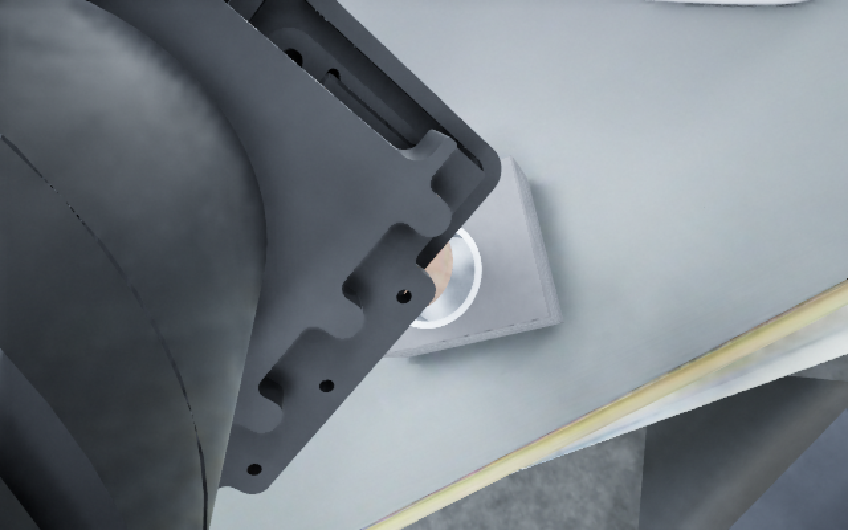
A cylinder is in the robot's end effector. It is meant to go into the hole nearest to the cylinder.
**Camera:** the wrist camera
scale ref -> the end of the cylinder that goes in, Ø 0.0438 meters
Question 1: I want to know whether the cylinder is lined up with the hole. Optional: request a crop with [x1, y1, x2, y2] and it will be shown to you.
[320, 200, 510, 390]
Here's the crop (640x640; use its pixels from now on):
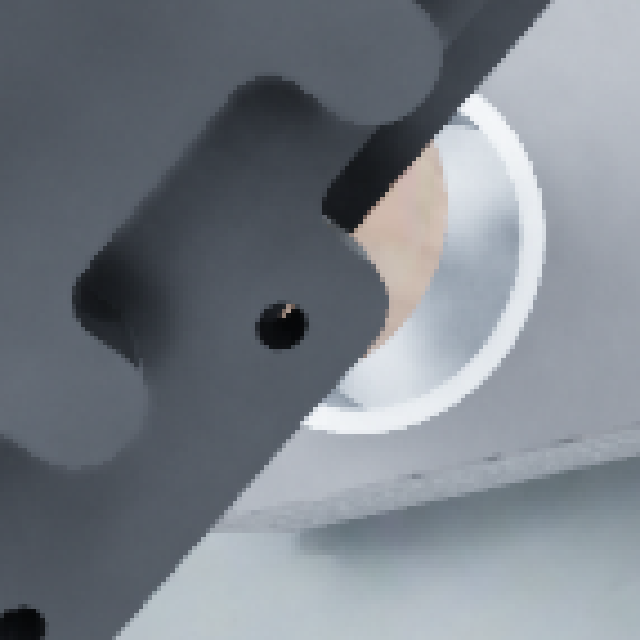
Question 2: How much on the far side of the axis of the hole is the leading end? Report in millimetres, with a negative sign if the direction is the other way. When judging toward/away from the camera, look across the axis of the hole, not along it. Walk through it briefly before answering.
Leading end at (292, 218), hole at (363, 245)
Gap along the axis ≈ 17.9 mm
Pushed straight in, it lands at (347, 240)
Its miss has a component of 16.4 px away from the camera
Scale that way ≈ 6.44 px/mm
Offset = 16.4 / 6.44 = 2.5 mm
Final answer: 2.5
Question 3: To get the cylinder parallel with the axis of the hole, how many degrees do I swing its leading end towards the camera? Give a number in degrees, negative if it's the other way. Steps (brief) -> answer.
If it were straight, the cylinder would be seen about 27° from end-on
It's seen about 28° from end-on
Its rear end leans 28 - 27 = 1° away from the camera, so its leading end points towards the camera
Final answer: -1
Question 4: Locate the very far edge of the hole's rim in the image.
(229, 191)
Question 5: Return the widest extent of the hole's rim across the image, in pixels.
331 px
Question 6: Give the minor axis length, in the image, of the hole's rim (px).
299 px
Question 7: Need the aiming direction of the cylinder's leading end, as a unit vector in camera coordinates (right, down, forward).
[0.41, 0.19, 0.89]
